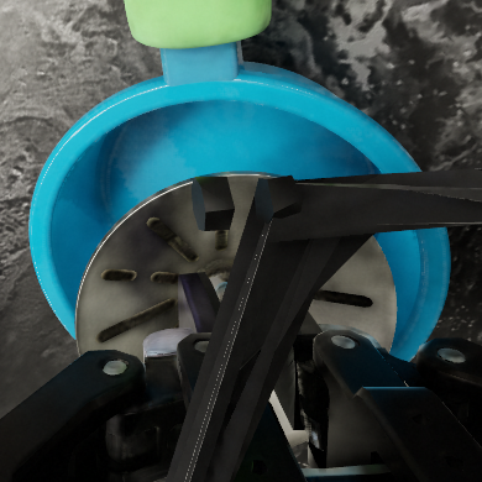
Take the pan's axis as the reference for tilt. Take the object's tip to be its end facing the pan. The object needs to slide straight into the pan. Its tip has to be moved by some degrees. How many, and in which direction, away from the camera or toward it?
11.0 degrees, toward the camera.
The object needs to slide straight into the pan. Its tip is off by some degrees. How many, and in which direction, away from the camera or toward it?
11.0 degrees, away from the camera.
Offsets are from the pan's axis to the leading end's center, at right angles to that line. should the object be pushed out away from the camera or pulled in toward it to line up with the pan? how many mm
pulled in toward the camera, 4 mm
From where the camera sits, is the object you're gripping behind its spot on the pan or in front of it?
Behind
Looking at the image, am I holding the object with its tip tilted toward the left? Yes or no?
Yes
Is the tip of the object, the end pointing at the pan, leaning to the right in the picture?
No
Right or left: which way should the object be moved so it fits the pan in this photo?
left
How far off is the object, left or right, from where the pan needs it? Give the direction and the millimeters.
1 mm right
